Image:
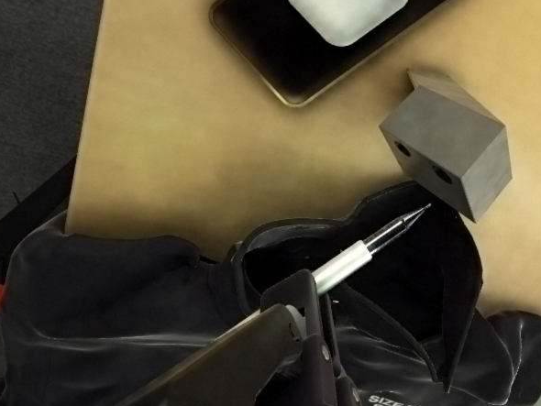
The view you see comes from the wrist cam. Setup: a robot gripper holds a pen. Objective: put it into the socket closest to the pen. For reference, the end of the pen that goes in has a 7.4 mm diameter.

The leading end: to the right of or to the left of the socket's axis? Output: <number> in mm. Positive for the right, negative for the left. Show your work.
Leading end at (430,204), socket at (442,174)
Gap along the axis ≈ 15.6 mm
Pushed straight in, it lands at (452,179)
Its miss has a component of 10.3 px to the right
Scale that way ≈ 2.17 px/mm
Offset = 10.3 / 2.17 = 4.7 mm
=> 4.7
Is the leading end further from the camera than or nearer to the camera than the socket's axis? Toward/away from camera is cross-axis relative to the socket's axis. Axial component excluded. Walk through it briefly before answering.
Leading end at (430,204), socket at (442,174)
Gap along the axis ≈ 15.6 mm
Pushed straight in, it lands at (452,179)
Its miss has a component of 3.1 px nearer to the camera
Scale that way ≈ 0.59 px/mm
Offset = 3.1 / 0.59 = 5.3 mm
=> nearer
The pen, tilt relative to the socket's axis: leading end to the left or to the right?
right
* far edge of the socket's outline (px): (440,177)
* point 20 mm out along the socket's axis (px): (415,205)
